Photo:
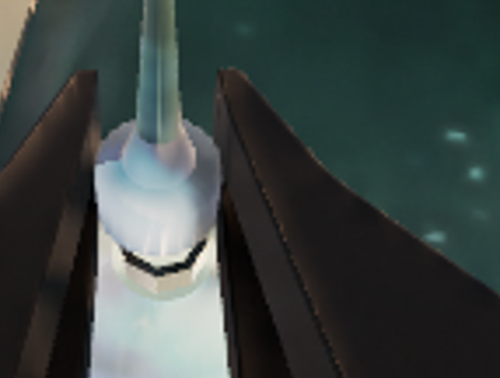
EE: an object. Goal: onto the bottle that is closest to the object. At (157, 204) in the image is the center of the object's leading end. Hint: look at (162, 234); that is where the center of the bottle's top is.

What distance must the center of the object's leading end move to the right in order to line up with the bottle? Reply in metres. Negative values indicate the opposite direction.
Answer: 0.0004
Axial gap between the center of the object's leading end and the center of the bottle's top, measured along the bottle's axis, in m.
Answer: 0.0031 m
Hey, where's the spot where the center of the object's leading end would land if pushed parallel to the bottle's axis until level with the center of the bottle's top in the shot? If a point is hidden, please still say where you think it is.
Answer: (158, 212)
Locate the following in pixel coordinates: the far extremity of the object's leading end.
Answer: (155, 153)
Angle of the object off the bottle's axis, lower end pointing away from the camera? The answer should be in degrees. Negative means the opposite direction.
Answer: -7.8
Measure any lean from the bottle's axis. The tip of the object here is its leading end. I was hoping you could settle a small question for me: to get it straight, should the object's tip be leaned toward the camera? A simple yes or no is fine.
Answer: No
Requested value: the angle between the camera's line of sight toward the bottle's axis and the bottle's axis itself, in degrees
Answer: 19.8°
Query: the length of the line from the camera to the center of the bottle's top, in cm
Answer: 12.2 cm
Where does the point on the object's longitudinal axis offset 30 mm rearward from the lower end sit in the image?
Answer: (158, 65)
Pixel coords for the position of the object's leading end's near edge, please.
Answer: (160, 258)
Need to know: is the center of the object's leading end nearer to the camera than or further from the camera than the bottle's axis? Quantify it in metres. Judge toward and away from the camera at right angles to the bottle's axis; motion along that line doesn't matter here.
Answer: Further, 0.0032 m
